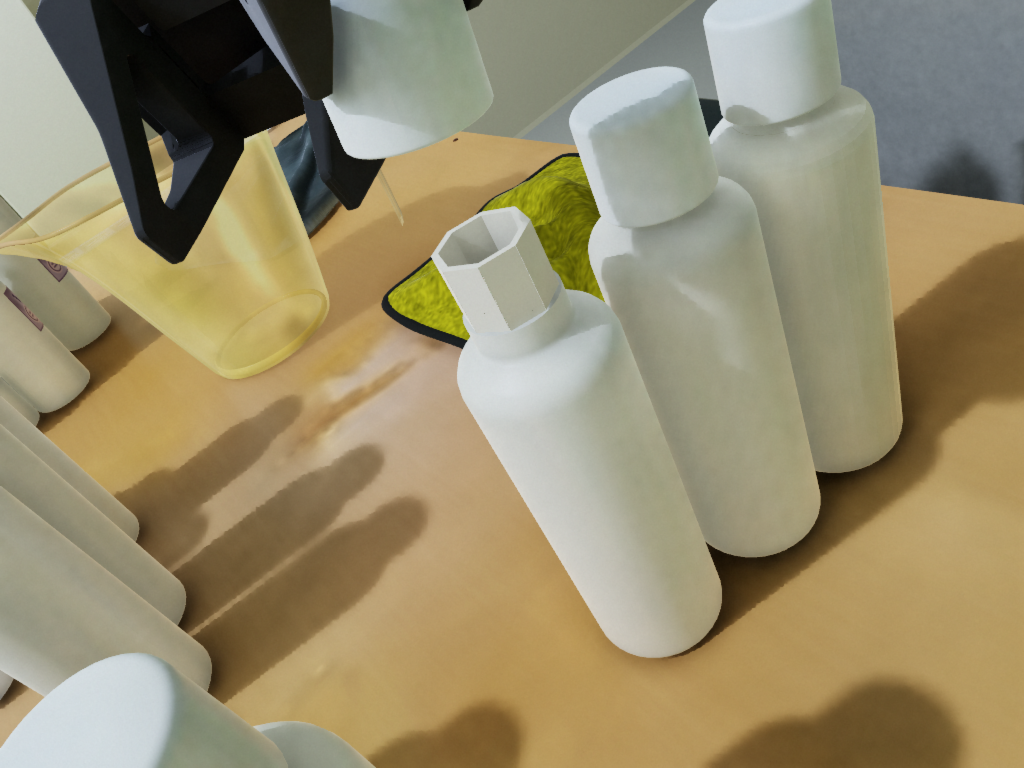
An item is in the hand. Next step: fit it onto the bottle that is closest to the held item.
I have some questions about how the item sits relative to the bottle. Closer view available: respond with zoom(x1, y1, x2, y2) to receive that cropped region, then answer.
zoom(160, 0, 700, 540)
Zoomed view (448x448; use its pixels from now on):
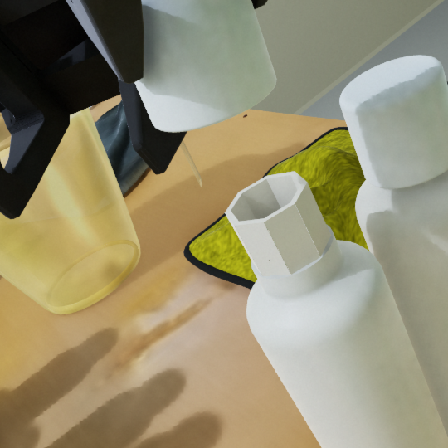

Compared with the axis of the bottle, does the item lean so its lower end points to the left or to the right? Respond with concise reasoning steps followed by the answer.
Lower end at (214, 101)
10 mm back along its center line: (194, 49)
If it were straight, that would be at (190, 51)
The difference has a component of 5.5 px to the right
At about 5.51 px/mm, that's 5.5 / 5.51 = 1.0 mm
Its top leans asin(1.0 / 10) = 6° that way, so its lower end points to the left
Final answer: Left

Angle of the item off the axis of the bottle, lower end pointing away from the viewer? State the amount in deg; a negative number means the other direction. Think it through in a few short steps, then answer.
If it were straight, the item would be seen about 72° from end-on
It's seen about 73° from end-on
Its top leans 73 - 72 = 1° away from the viewer, so its lower end points toward the viewer
Final answer: -1

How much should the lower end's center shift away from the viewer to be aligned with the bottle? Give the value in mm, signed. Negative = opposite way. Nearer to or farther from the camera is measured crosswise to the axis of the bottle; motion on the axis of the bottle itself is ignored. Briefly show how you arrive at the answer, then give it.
Lower end at (214, 101), bottle at (265, 196)
Gap along the axis ≈ 25.8 mm
Pushed straight on, it lands at (268, 209)
Its miss has a component of 12.6 px toward the viewer
Scale that way ≈ 2.16 px/mm
Offset = 12.6 / 2.16 = 5.8 mm
Final answer: 5.8
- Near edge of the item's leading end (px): (224, 121)
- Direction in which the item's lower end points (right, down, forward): [0.29, 0.75, 0.60]
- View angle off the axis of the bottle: 63°
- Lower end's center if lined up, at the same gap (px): (213, 91)
